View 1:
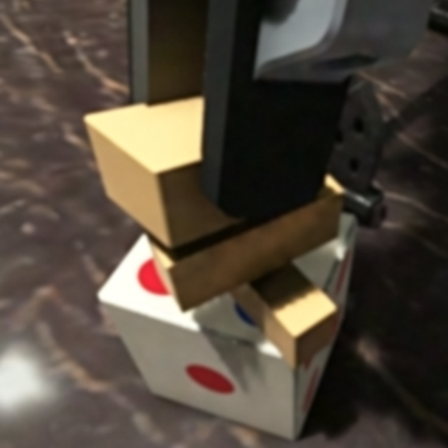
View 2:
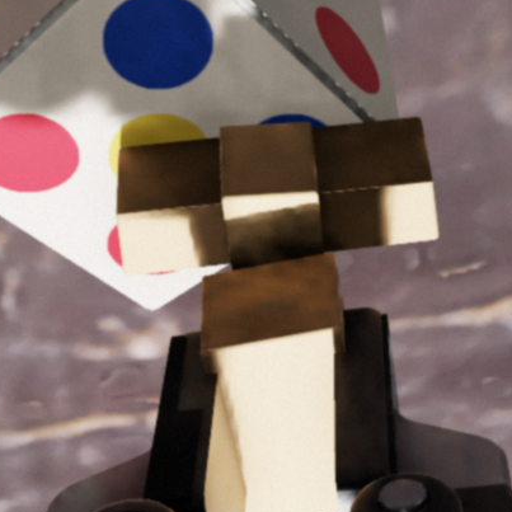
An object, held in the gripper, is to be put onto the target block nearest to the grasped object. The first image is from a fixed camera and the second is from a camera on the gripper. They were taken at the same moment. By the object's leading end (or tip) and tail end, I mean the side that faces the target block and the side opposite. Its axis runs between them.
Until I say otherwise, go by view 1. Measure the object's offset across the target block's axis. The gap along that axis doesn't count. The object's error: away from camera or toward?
Toward the camera.

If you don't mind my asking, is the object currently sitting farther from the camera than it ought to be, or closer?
closer

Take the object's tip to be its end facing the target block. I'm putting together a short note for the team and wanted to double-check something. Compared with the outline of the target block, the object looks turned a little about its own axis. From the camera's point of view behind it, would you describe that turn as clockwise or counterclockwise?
Counterclockwise

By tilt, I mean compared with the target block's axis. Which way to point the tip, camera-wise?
Away from the camera.

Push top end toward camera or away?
toward

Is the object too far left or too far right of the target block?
left

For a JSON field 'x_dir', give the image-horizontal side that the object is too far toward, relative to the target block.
left

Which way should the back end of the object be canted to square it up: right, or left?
It should be canted left.

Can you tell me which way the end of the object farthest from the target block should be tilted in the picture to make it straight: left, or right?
Left

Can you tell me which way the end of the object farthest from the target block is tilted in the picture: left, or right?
Right
